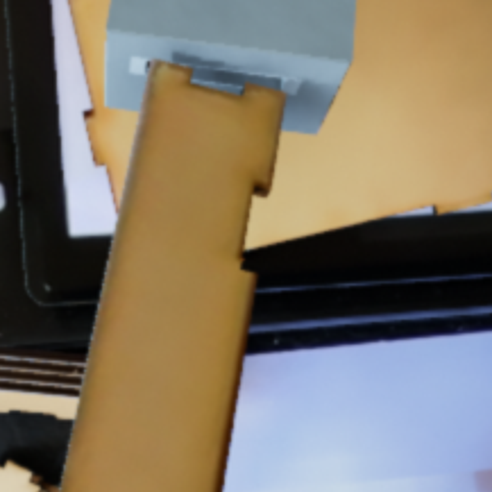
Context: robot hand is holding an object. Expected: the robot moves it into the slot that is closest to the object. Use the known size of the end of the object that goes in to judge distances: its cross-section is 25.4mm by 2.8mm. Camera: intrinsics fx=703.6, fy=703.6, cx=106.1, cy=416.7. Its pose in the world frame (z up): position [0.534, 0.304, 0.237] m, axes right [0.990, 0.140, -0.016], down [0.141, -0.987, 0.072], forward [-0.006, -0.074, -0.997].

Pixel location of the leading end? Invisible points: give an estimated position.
(217, 80)
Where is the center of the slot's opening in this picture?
(214, 76)
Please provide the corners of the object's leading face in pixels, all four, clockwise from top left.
(151, 57), (287, 91), (281, 101), (148, 68)
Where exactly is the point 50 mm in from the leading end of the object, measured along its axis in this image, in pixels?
(169, 335)
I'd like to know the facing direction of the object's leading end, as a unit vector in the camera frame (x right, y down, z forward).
[0.19, -0.96, 0.22]
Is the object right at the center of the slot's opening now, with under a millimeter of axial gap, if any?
no
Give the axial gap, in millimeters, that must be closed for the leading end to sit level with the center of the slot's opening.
3.8 mm
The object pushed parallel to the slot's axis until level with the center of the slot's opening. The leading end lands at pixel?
(219, 62)
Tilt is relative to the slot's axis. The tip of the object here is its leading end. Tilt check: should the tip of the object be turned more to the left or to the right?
left
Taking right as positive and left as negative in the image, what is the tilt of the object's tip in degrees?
3°
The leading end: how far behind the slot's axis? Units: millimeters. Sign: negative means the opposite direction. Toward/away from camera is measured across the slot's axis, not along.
-3.4
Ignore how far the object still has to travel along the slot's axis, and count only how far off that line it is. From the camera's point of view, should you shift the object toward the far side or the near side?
The far side
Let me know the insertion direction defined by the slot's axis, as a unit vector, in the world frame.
[0.00, 0.95, -0.32]
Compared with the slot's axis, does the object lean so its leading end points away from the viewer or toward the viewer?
toward
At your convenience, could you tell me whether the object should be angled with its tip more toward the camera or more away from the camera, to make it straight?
Away
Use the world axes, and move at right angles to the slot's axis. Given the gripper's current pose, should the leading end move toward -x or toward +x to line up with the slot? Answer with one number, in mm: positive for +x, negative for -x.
-0.3
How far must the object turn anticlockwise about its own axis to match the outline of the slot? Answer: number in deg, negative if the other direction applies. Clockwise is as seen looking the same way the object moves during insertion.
6
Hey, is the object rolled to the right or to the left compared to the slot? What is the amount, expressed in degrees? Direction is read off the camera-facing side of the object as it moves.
right, 6°
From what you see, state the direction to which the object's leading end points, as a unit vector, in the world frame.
[0.06, 0.96, -0.29]
